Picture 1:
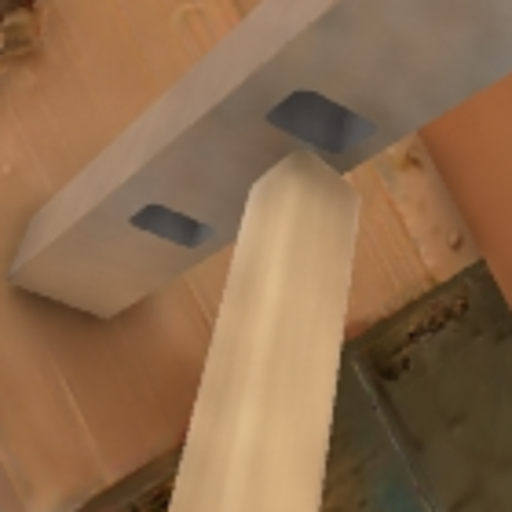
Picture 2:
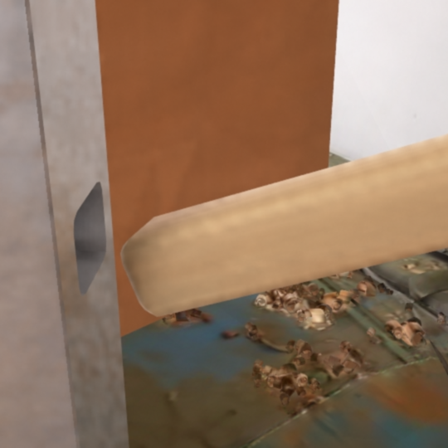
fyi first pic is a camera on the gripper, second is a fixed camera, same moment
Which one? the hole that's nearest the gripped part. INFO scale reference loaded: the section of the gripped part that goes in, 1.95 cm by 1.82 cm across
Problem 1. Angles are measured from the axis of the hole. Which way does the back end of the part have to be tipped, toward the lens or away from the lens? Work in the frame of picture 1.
Away from the lens
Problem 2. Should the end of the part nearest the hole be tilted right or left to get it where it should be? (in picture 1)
right
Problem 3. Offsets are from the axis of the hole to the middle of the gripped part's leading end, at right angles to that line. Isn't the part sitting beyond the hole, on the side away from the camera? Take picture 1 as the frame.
Yes
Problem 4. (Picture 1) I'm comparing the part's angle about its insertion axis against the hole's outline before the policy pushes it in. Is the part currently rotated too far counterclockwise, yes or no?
No.
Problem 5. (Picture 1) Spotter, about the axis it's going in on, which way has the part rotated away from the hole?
Clockwise
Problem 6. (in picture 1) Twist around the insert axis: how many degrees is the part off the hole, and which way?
8°, clockwise
